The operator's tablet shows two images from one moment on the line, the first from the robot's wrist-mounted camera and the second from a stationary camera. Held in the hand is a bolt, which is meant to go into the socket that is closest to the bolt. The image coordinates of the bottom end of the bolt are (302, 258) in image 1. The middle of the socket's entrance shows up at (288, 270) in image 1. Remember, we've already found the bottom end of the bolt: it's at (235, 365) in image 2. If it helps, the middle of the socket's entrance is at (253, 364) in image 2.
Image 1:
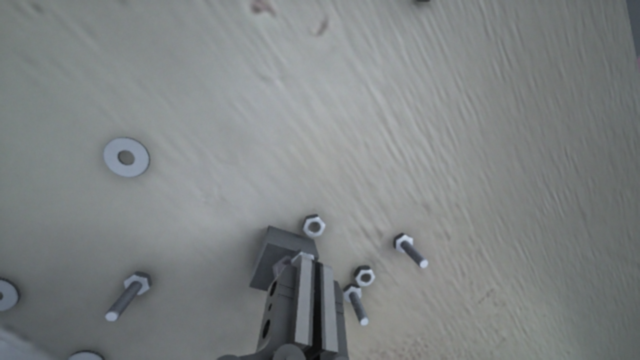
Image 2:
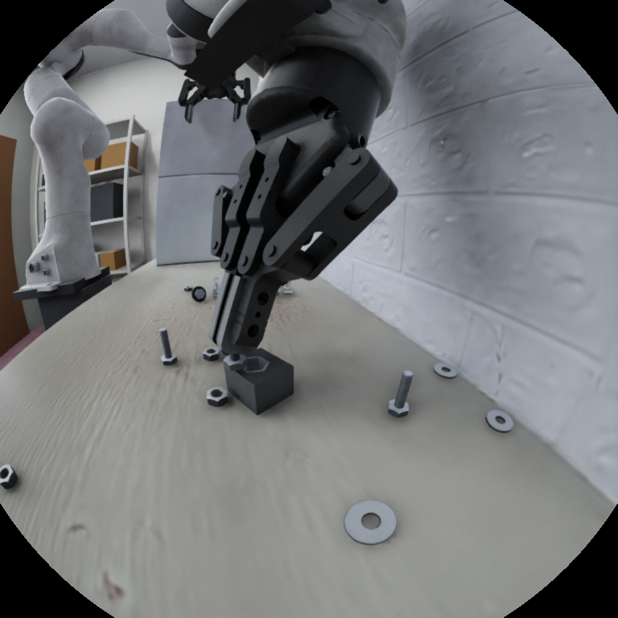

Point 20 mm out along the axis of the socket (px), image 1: (291, 296)
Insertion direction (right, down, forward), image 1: [-0.17, -0.26, 0.95]
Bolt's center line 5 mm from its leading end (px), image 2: (234, 357)
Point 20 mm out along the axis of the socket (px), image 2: (251, 332)
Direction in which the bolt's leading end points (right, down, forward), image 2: [-0.02, 0.95, 0.32]
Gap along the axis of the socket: 0.0017 m
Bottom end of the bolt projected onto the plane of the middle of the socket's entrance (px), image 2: (236, 367)
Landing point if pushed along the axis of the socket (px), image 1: (301, 257)
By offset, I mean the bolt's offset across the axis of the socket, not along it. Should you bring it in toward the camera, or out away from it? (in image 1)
Out away from it
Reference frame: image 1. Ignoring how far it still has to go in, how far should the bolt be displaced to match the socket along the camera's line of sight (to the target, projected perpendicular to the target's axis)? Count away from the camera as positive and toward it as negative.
+6.8 mm
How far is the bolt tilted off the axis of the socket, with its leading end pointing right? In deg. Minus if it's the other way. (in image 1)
-1
